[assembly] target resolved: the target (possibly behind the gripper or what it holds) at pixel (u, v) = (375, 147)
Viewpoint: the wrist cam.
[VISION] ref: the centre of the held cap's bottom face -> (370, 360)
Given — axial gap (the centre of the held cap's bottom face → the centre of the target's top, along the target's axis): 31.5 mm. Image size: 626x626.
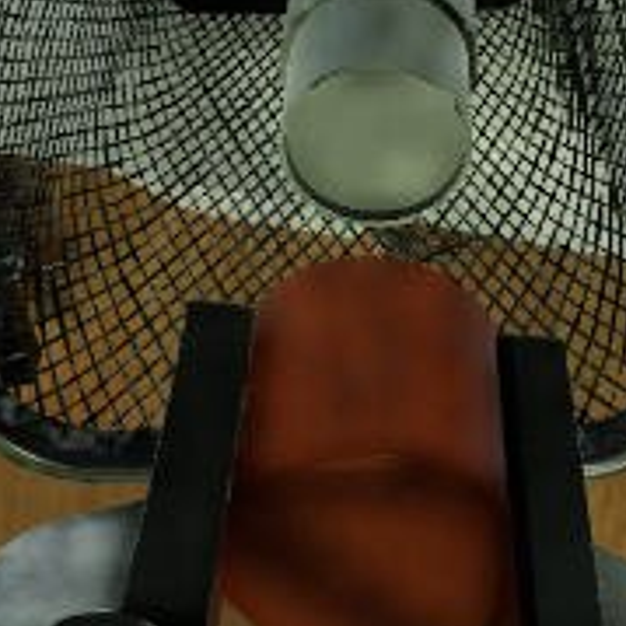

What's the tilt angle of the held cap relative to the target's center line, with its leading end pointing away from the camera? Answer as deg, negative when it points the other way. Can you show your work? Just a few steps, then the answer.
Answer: If it were straight, the held cap would be seen about 42° from end-on
It's seen about 42° from end-on
Its tail end leans 42 - 42 = 0°
Final answer: 0
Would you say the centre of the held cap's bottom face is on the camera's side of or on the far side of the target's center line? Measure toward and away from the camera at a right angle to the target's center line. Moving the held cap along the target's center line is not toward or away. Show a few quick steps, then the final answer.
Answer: Leading end at (370, 360), target at (375, 147)
Gap along the axis ≈ 31.5 mm
Pushed straight on, it lands at (377, 181)
Its miss has a component of 34.2 px away from the camera
Scale that way ≈ 6.77 px/mm
Offset = 34.2 / 6.77 = 5.1 mm
Final answer: far side
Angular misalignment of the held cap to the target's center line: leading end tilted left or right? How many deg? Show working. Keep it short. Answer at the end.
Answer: Leading end at (370, 360)
20 mm back along its center line: (365, 516)
If it were straight, that would be at (364, 516)
The difference has a component of 1.1 px right
At about 11.06 px/mm, that's 1.1 / 11.06 = 0.1 mm
Its tail end leans asin(0.1 / 20) = 0° that way
Final answer: 0°
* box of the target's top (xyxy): [278, 64, 471, 225]
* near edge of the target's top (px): (378, 62)
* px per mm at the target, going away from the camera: 6.9
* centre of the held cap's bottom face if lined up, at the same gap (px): (367, 322)
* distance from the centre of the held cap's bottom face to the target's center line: 5.1 mm
